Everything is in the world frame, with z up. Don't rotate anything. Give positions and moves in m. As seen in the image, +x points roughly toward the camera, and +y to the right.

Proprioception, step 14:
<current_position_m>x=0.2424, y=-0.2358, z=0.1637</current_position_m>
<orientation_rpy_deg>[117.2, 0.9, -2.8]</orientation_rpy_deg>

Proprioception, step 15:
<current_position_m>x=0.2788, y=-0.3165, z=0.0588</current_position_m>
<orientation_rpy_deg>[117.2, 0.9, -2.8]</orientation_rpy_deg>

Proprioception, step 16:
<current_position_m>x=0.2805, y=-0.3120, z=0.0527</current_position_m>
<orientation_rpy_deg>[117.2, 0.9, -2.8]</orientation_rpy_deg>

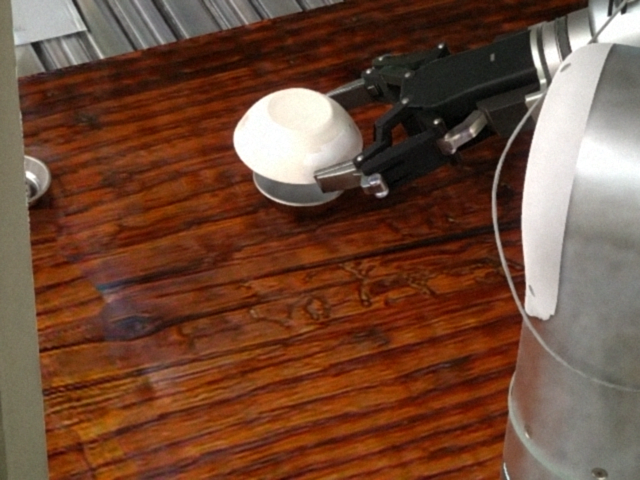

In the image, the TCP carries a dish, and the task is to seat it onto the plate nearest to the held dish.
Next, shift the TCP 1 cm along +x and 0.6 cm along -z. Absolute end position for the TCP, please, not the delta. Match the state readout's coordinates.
x=0.2905, y=-0.3120, z=0.0467

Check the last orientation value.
[117.2, 0.9, -2.8]

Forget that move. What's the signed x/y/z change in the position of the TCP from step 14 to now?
x=0.0381, y=-0.0762, z=-0.1110
